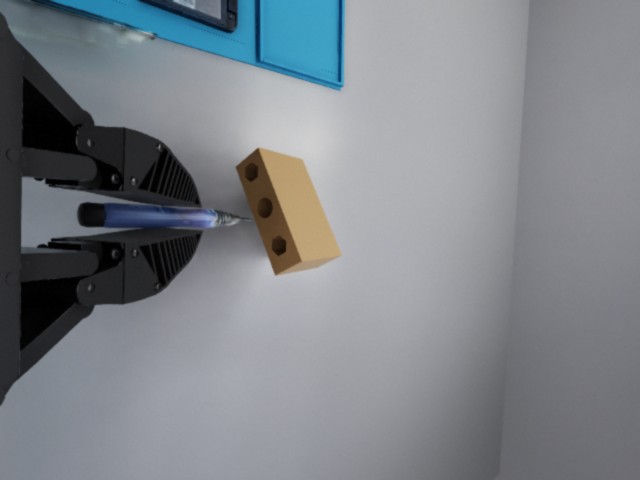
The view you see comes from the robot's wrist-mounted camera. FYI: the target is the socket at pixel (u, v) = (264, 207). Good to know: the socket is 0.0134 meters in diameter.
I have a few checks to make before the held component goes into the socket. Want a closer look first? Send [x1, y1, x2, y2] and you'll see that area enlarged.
[200, 170, 310, 280]
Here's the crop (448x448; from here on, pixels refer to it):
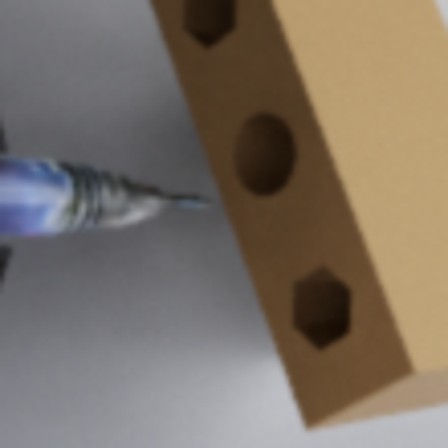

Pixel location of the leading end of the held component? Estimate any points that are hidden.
(209, 203)

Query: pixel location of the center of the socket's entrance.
(264, 154)

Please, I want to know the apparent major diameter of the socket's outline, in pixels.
84 px

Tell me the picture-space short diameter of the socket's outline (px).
62 px

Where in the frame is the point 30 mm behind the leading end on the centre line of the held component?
(44, 197)

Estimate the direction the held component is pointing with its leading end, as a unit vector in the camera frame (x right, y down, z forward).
[0.65, -0.02, 0.76]

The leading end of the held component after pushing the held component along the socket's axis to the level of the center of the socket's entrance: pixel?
(218, 203)

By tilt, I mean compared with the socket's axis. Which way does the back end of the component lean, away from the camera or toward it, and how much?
Away from the camera, 7 degrees.

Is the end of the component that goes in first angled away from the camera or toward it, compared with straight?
toward

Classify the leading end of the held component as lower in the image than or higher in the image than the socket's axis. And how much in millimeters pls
lower, 8 mm

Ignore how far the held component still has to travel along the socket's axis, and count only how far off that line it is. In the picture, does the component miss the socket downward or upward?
It misses downward in the picture.

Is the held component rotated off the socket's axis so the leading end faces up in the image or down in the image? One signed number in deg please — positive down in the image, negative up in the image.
0

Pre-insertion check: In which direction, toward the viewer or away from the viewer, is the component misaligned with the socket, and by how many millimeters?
Away from the viewer, 10 mm

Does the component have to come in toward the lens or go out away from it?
in
